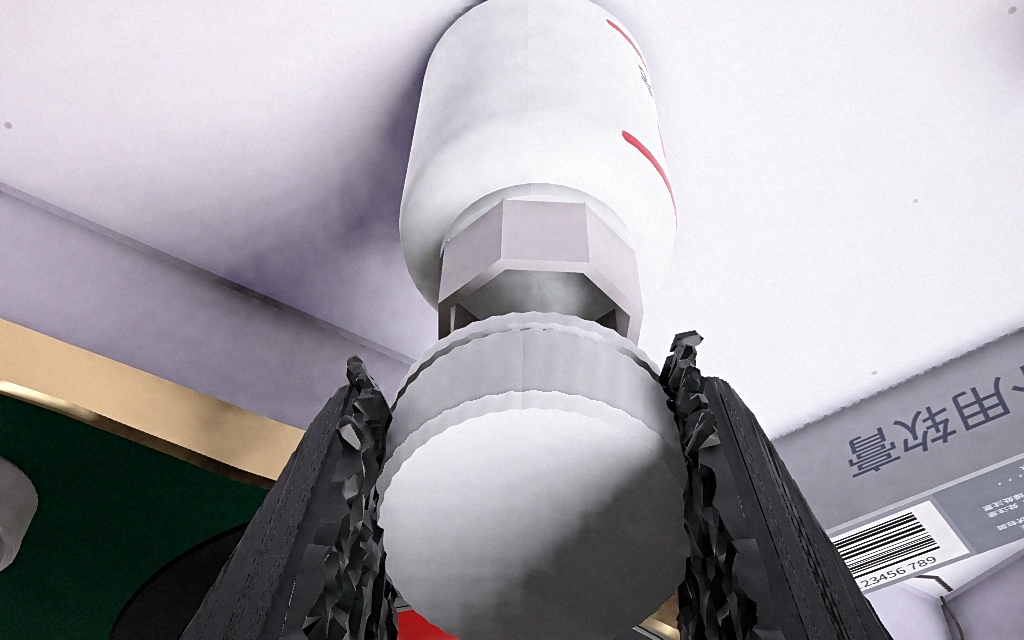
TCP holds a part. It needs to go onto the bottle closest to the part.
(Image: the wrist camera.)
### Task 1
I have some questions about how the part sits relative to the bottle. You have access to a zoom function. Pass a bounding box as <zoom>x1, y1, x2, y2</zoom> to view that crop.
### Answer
<zoom>260, 140, 760, 640</zoom>
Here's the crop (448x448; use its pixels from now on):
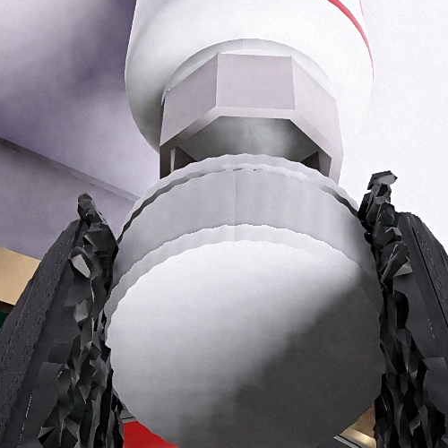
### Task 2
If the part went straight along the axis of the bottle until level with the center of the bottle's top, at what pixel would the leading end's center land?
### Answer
(245, 177)
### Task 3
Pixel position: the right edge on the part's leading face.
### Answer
(379, 268)
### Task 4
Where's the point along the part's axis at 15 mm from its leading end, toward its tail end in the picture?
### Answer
(245, 357)
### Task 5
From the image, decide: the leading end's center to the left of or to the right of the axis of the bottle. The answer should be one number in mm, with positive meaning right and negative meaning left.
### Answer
-0.5
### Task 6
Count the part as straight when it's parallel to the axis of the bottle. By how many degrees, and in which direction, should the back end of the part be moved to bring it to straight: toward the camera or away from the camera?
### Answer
14°, away from the camera
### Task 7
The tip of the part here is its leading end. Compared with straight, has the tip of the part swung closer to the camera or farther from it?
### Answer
farther
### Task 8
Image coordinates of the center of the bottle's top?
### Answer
(249, 179)
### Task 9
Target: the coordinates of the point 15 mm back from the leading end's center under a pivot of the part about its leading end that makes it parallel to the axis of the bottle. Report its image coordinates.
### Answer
(246, 382)
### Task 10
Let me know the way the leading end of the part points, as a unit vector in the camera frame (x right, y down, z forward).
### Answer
[0.02, -0.46, 0.89]
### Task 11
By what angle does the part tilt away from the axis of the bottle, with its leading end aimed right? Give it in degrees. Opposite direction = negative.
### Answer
0
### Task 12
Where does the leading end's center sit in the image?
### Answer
(246, 268)
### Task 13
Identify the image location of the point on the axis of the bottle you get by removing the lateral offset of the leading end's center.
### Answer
(250, 271)
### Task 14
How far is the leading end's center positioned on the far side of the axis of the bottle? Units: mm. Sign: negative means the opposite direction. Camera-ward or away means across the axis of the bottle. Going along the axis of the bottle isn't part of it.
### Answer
-0.4
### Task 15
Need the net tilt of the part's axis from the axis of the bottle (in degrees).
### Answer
14°
